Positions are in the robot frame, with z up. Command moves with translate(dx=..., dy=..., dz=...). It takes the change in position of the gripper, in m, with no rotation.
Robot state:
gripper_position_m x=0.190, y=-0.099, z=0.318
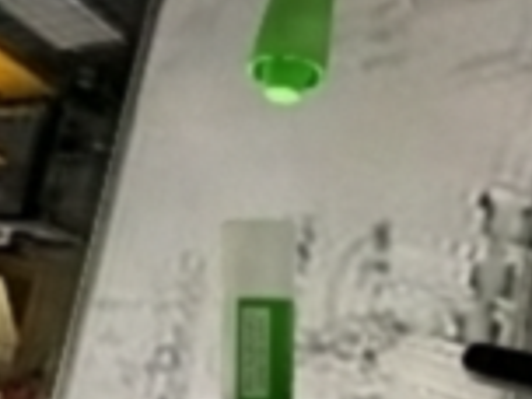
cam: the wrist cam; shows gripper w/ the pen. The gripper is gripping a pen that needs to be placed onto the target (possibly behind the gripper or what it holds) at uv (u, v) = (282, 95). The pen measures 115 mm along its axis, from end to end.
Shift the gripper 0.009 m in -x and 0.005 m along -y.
translate(dx=-0.009, dy=-0.005, dz=0.000)
